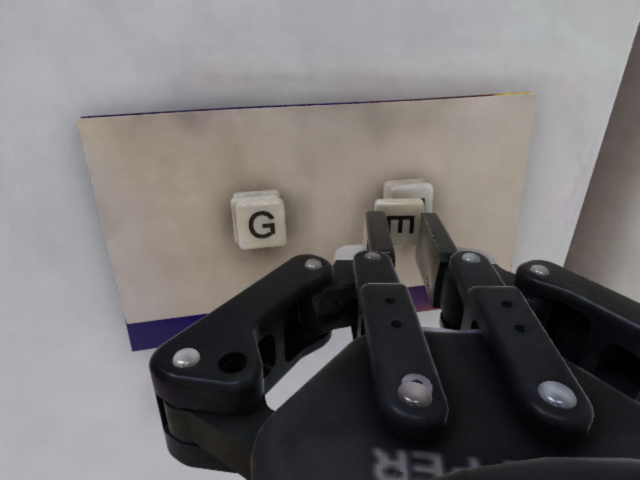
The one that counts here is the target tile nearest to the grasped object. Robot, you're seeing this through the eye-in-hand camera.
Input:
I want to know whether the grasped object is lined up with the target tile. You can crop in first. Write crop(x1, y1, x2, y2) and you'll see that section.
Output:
crop(330, 130, 470, 270)
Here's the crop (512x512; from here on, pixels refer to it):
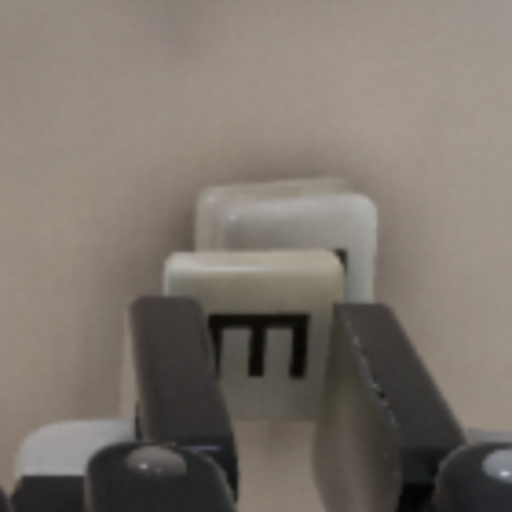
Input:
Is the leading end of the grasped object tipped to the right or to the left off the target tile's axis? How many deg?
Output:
13 degrees right
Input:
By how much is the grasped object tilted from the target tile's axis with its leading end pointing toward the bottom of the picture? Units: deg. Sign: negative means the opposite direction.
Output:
-5
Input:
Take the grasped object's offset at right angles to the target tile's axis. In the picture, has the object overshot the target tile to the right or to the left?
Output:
It has overshot to the left.
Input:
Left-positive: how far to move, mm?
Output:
-10.5 mm
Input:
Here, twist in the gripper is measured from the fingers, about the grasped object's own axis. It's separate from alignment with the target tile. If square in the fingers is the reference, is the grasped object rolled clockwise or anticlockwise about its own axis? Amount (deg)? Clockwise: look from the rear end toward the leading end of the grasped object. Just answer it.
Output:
2 degrees anticlockwise
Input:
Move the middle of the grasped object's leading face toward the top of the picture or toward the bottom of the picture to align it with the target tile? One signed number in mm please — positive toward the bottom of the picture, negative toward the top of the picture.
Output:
-1.8
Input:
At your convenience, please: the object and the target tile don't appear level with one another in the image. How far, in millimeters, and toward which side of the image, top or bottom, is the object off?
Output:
Toward the bottom, 1.8 mm
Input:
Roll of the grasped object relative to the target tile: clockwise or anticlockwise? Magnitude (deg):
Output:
0 degrees
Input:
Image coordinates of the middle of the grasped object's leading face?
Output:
[247, 329]
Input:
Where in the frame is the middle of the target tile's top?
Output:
[301, 285]
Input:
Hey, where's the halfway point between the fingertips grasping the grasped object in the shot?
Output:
[247, 383]
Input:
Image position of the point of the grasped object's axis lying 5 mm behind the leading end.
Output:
[252, 347]
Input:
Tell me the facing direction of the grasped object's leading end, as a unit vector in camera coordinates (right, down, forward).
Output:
[0.04, -0.44, 0.90]
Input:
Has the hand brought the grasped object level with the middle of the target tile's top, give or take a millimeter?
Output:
no
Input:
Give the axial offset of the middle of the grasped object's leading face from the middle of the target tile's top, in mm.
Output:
9.9
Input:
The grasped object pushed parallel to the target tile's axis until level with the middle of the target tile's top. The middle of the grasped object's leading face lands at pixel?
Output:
[217, 304]
